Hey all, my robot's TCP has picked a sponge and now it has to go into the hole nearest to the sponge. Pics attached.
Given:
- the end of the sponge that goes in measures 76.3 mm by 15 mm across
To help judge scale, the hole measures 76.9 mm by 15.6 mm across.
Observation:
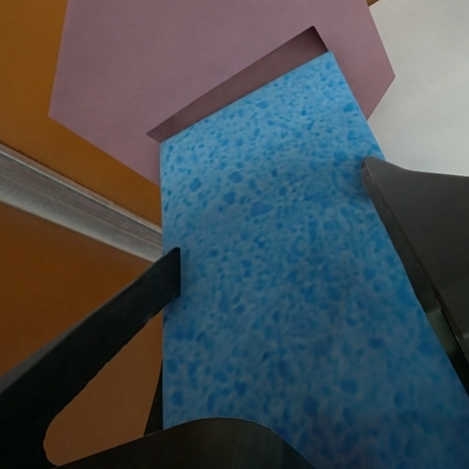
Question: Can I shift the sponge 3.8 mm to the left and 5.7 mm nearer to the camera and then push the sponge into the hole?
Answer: No. Tilt the sponge's tail end 3 degrees nearer to the camera, pivoting on its leading end. Twist it 2 degrees anticlockwise, as seen from its tail end. Then make that move, and guide it straight in.
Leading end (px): (248, 109)
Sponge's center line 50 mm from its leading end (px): (272, 216)
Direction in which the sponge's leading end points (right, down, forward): [-0.23, -0.77, 0.60]
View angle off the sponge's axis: 42 degrees
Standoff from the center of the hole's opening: 2.1 mm
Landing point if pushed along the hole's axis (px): (247, 105)
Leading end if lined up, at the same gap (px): (236, 99)
